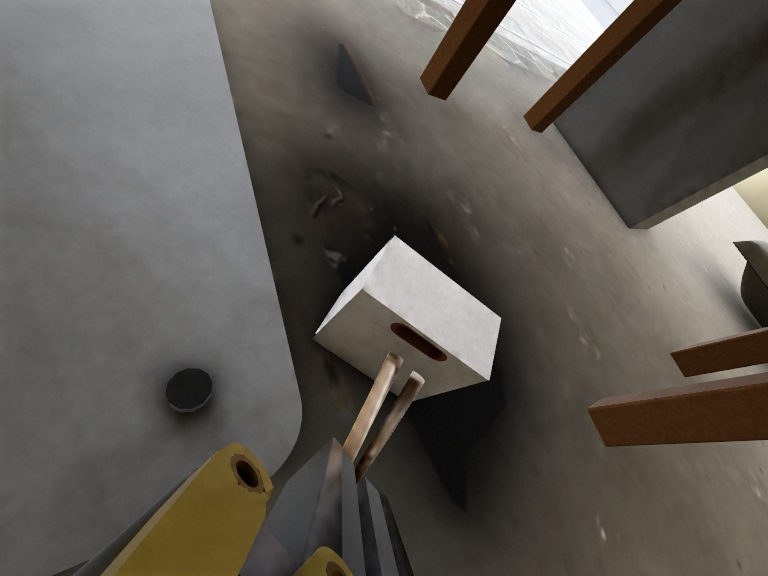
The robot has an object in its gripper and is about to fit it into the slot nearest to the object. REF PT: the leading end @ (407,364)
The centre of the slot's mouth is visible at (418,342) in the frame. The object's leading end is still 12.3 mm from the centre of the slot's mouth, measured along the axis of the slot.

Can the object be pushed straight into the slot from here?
Not yet. Swing the object's back end 7° right, pivoting on its leading end. Then push it straight in.
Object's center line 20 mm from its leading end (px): (387,402)
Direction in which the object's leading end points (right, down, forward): [0.48, -0.65, 0.59]
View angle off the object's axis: 63°
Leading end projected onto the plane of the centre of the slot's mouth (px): (416,343)
